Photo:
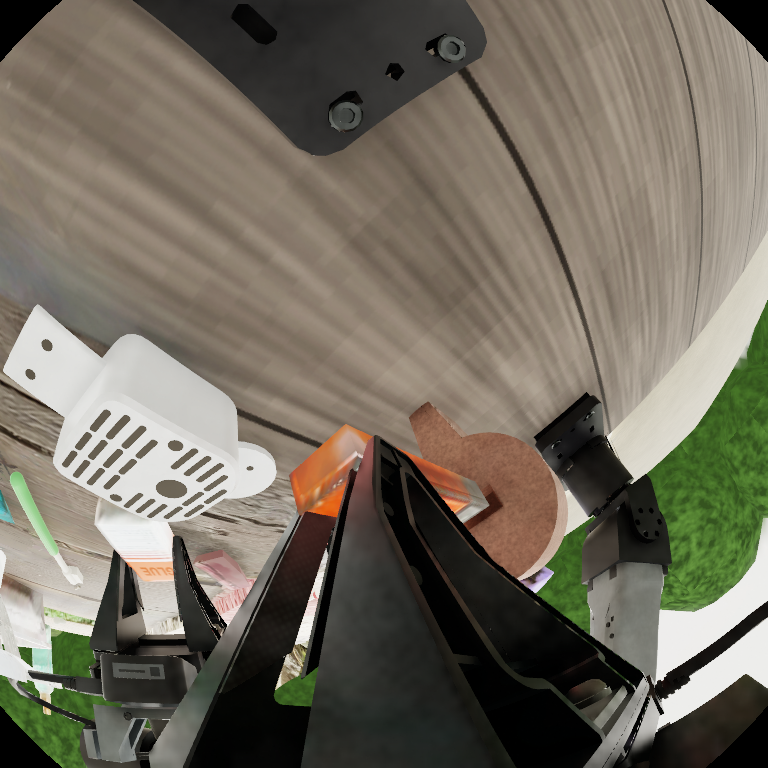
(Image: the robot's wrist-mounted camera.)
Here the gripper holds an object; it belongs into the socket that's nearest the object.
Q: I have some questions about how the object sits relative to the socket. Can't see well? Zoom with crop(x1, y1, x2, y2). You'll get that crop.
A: crop(430, 460, 540, 570)
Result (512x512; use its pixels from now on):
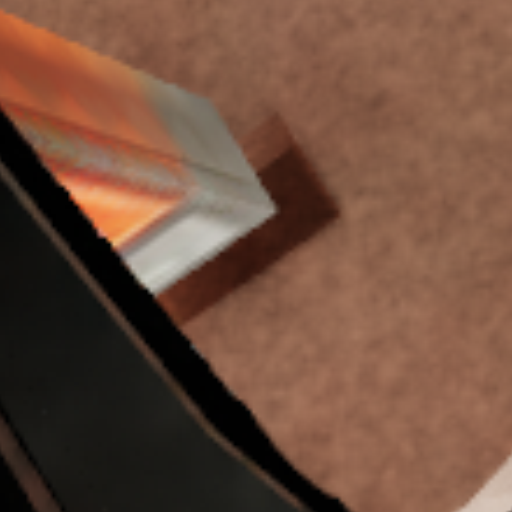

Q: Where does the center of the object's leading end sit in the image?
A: (144, 226)

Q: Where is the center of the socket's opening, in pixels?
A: (217, 229)

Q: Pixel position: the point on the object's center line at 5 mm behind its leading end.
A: (119, 220)

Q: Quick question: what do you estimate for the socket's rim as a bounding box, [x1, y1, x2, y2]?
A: [98, 111, 342, 344]

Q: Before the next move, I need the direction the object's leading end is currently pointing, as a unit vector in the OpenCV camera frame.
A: [0.60, 0.40, 0.70]

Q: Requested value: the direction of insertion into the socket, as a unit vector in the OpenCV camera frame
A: [0.59, 0.42, 0.69]

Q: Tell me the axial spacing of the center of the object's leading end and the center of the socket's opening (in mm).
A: 19.6 mm

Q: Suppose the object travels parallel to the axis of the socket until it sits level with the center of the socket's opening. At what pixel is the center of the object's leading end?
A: (225, 249)

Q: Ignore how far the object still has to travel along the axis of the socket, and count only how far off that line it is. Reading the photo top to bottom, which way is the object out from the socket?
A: Toward the bottom

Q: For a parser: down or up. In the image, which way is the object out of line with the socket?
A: down

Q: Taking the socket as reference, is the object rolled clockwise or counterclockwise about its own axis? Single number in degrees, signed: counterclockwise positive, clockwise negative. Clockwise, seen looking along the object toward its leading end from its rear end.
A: 0

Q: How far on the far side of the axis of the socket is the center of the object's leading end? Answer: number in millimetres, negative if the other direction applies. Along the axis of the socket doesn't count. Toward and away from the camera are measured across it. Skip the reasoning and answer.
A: -1.6

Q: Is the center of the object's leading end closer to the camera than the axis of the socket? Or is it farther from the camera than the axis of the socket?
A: Closer

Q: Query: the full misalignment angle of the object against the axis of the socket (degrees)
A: 1°
